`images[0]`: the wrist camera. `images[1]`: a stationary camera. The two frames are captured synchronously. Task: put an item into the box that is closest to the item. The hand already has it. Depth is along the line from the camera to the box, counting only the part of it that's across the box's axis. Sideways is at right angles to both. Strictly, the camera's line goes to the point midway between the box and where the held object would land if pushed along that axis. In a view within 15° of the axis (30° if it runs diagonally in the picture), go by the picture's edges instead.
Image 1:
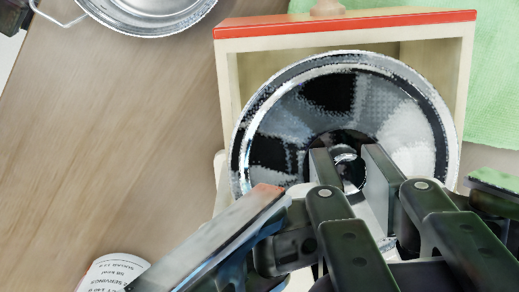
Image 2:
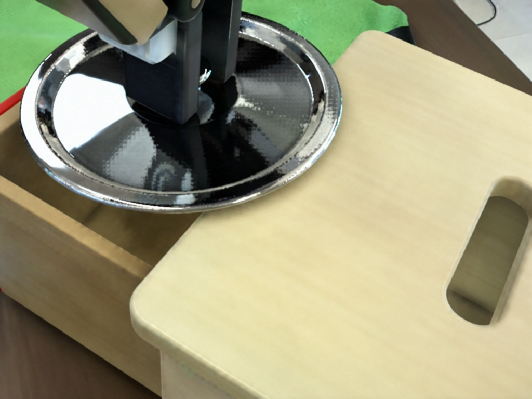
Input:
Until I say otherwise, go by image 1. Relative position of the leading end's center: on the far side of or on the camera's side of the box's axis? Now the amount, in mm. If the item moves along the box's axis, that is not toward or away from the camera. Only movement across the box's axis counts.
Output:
camera's side, 8.7 mm
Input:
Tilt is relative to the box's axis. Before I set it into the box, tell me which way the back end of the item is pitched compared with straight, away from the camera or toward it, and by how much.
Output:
Toward the camera by 6°
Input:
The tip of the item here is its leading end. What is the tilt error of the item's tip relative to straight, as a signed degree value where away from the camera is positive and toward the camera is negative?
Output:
+6°
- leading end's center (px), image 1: (341, 166)
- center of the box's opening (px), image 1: (343, 163)
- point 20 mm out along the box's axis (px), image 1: (352, 182)
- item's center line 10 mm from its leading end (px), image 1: (346, 173)
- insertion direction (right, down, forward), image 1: [-0.01, -0.36, 0.93]
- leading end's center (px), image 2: (184, 98)
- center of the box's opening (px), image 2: (209, 141)
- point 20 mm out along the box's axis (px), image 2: (212, 97)
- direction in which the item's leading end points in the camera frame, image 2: [-0.02, 0.67, 0.75]
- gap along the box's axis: 18.6 mm
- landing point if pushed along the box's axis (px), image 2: (183, 139)
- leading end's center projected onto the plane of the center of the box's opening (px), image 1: (333, 150)
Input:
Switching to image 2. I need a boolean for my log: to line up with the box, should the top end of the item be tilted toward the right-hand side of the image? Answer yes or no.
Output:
yes
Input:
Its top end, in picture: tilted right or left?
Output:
left
